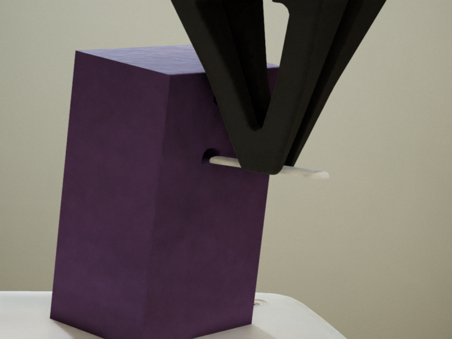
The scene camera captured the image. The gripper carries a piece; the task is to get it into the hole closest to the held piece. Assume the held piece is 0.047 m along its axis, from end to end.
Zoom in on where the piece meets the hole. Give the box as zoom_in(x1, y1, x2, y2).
zoom_in(160, 100, 260, 200)
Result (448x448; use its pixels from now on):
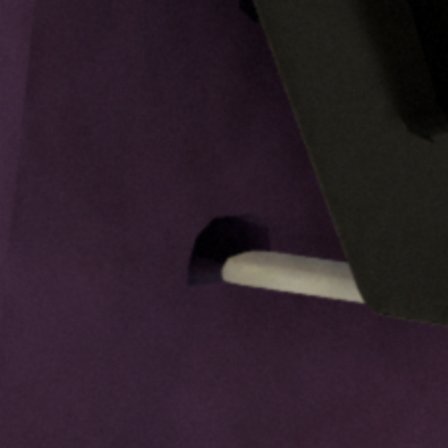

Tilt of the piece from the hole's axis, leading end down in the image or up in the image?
down

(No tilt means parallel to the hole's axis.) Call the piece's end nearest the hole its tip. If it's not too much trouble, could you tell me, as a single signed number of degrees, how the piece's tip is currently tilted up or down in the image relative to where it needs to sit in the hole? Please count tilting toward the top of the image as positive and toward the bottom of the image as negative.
-7°

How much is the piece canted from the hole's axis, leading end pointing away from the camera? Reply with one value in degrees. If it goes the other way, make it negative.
-6

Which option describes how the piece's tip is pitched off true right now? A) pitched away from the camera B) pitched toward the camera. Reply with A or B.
B

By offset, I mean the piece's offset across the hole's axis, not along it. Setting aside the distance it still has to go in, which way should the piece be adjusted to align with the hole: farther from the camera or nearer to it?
Farther

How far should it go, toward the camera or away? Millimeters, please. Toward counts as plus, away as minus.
-4.3 mm

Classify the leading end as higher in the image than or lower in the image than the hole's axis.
lower

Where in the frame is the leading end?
(229, 262)

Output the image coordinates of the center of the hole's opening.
(230, 248)

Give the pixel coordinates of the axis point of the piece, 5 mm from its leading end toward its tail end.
(282, 270)

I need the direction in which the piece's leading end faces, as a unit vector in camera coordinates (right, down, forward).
[-0.83, -0.12, 0.54]

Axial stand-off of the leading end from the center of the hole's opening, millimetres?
3.8 mm

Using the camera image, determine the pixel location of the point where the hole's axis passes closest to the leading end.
(266, 259)

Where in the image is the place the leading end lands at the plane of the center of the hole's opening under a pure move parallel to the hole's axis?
(193, 251)

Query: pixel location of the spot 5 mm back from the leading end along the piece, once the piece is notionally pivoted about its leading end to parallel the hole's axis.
(277, 276)
